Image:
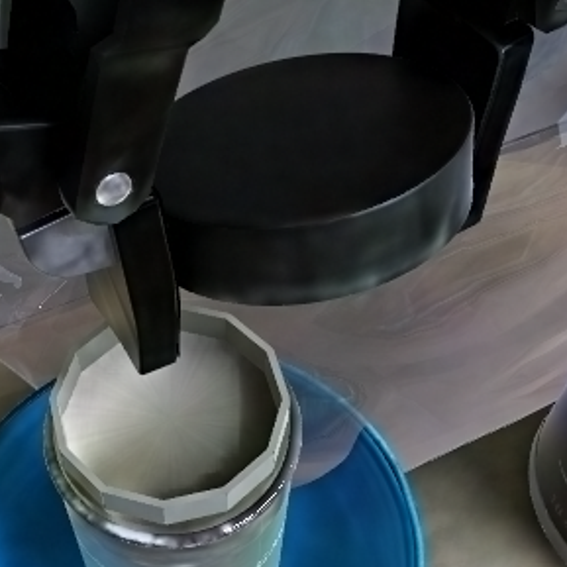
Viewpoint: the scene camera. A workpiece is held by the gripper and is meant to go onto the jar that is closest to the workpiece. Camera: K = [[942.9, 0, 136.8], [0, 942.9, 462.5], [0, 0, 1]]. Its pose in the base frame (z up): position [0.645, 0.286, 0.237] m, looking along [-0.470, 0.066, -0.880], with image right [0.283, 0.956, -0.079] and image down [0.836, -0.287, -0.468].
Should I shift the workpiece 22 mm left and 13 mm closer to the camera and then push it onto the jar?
No. Swing the workpiece's tail end 9° right and 15° closer to the camera, pivoting on its lower end. Then make that move, and push it straight on.
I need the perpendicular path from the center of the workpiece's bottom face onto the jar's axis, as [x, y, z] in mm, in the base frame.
[4.9, -24.8, 0.0]
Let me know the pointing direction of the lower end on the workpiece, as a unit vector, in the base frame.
[0.30, 0.06, -0.95]
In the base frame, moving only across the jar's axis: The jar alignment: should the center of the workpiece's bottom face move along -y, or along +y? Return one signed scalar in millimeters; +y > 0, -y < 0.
-25
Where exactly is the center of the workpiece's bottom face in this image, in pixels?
(300, 205)
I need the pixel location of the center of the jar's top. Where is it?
(168, 398)
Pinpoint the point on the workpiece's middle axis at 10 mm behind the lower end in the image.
(294, 145)
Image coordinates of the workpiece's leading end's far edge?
(300, 125)
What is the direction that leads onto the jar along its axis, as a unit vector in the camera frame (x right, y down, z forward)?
[0.08, 0.47, 0.88]
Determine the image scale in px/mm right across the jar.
5.5
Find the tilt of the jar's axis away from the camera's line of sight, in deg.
32°
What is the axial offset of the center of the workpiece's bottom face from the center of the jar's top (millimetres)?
36 mm
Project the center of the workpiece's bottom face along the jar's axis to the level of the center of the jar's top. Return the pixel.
(286, 339)
